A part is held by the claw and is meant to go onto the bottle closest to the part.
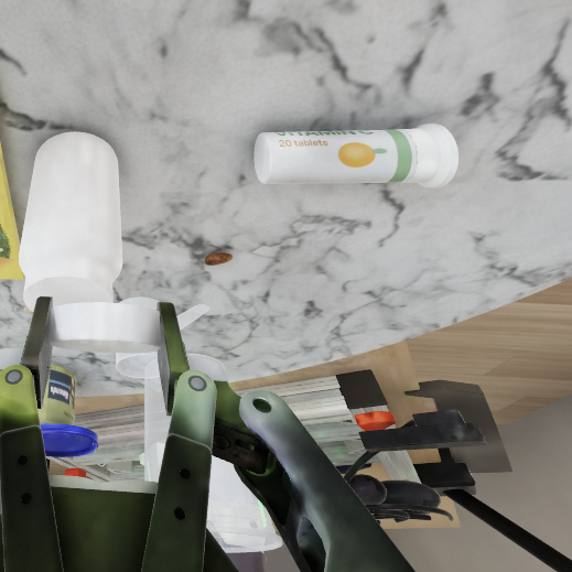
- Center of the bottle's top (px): [67, 301]
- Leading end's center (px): [105, 313]
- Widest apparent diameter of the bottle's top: 90 px
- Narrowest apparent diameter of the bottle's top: 46 px
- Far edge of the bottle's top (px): [68, 322]
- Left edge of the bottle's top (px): [23, 299]
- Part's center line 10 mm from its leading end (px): [105, 339]
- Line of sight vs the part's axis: 81°
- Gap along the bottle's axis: 9.5 mm
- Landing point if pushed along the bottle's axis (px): [105, 292]
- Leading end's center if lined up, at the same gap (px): [66, 321]
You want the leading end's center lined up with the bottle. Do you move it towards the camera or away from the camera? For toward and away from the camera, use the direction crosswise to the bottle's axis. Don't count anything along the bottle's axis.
Away
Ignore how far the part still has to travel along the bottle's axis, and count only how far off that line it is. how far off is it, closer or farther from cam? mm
closer, 8.6 mm
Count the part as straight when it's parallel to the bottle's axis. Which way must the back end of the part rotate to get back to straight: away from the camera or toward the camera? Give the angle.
Toward the camera, 18°
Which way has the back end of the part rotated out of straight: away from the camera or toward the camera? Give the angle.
Away from the camera, 18°
